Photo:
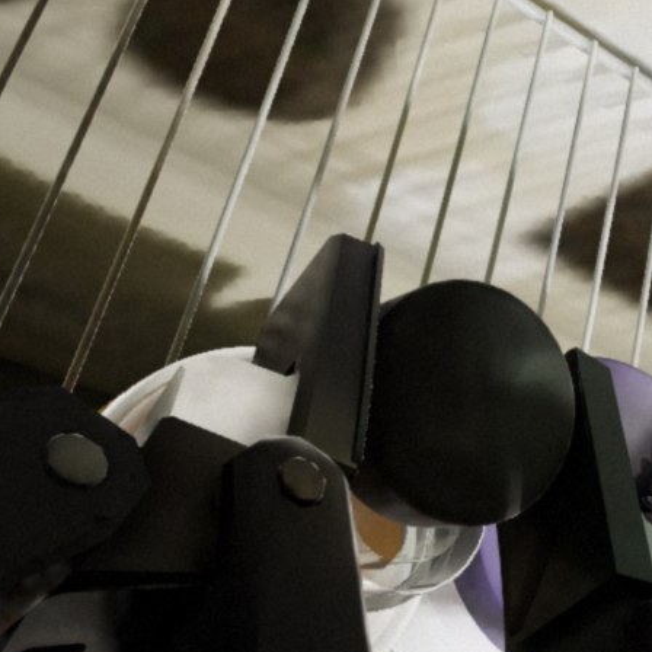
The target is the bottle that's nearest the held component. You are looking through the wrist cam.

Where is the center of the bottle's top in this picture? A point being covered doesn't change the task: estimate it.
[416, 502]

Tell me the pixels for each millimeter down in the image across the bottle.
7.4

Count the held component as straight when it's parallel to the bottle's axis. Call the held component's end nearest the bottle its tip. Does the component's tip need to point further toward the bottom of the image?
Yes

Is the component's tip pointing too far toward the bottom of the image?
No

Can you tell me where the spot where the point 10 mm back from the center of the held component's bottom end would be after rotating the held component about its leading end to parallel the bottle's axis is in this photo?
[469, 397]

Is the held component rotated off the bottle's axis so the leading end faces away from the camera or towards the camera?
away

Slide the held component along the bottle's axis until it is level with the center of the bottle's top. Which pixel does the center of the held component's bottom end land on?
[393, 419]

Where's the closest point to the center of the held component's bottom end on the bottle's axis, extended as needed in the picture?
[453, 496]

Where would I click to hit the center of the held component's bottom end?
[428, 409]

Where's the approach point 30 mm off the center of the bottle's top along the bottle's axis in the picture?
[545, 483]

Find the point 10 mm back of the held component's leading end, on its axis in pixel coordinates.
[465, 401]

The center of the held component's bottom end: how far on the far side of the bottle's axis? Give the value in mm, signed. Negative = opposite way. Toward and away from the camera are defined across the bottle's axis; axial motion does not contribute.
-1

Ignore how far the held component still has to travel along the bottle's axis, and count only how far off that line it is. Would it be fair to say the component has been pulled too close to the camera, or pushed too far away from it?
pulled

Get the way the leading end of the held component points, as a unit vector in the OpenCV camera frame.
[-0.50, 0.19, 0.85]
